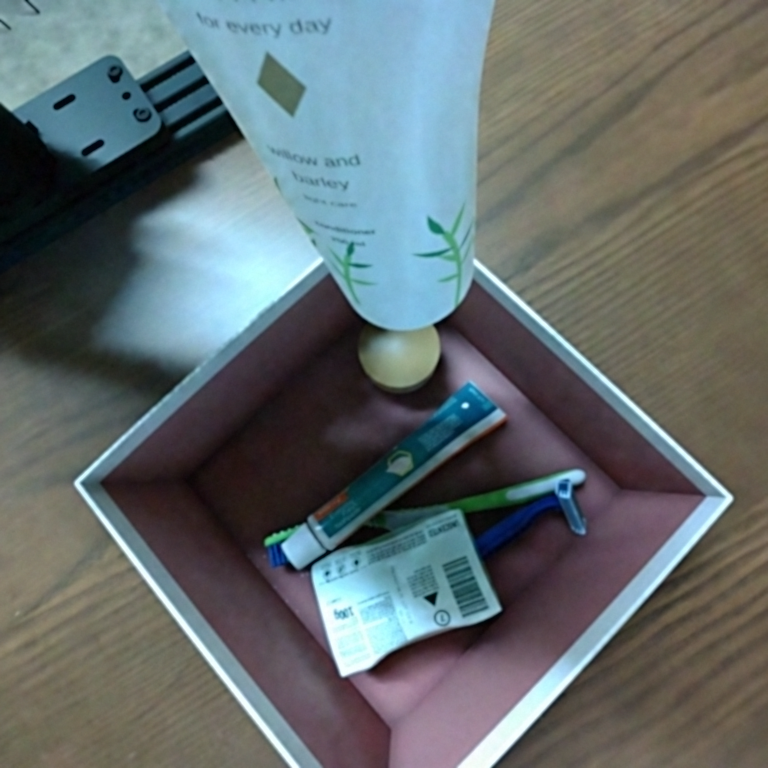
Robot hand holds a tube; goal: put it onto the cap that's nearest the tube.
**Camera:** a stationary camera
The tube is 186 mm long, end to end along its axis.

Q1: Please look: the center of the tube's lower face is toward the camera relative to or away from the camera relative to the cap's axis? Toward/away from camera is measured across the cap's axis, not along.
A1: Away

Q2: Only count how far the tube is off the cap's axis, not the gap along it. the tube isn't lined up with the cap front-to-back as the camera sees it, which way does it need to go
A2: forward, toward the camera

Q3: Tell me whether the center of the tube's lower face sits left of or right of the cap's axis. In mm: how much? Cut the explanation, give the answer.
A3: Right, 4.9 mm

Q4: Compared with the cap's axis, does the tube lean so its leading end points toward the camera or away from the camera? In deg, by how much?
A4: Toward, 6°

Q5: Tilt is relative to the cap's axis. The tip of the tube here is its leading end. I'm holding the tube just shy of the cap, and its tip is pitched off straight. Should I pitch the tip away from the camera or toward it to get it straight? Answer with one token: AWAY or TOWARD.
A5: AWAY

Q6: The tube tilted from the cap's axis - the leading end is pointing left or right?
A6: Right

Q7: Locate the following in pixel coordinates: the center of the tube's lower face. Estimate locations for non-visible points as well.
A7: (407, 271)

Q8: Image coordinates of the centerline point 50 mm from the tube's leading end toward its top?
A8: (375, 178)

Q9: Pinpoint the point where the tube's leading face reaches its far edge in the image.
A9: (407, 215)

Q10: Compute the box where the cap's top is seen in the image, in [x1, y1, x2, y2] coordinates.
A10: [358, 307, 440, 387]

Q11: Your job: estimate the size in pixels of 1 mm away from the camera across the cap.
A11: 1.7

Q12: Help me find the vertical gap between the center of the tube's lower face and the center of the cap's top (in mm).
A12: 94.8 mm

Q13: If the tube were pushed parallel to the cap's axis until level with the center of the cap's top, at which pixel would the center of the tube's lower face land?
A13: (407, 340)

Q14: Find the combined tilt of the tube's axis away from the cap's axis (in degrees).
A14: 12°
